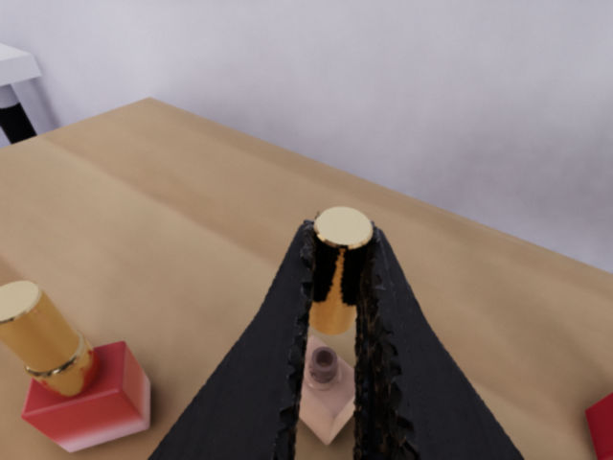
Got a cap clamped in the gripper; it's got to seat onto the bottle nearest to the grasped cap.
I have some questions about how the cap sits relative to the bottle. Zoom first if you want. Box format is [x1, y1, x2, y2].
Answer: [240, 230, 420, 410]
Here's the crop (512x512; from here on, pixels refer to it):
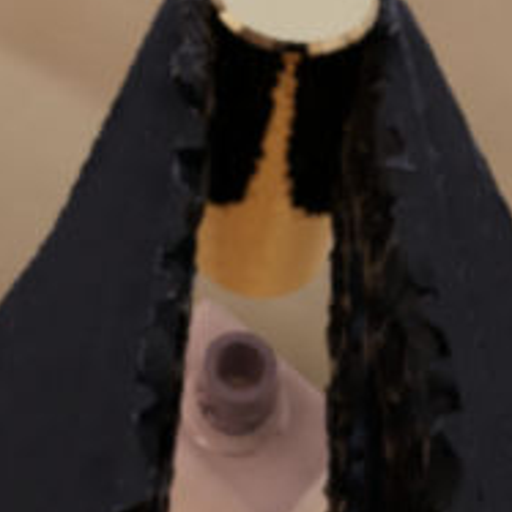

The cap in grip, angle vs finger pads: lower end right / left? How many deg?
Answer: 0°

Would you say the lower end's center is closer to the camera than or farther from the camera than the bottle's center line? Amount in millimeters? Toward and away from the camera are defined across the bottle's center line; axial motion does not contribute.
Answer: 0.8 mm farther

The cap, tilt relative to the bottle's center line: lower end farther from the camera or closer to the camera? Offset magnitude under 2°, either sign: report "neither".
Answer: Farther

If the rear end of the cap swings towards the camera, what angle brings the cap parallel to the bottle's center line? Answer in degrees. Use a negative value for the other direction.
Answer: -4

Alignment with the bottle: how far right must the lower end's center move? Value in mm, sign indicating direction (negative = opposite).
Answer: +0.2
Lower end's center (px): (258, 232)
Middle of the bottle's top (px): (240, 365)
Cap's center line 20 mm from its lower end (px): (274, 125)
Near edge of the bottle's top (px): (234, 403)
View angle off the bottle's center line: 28°
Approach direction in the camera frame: [-0.04, 0.74, 0.67]
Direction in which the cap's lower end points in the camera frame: [-0.03, 0.70, 0.71]
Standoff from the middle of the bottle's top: 29.1 mm
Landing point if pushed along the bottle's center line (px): (239, 359)
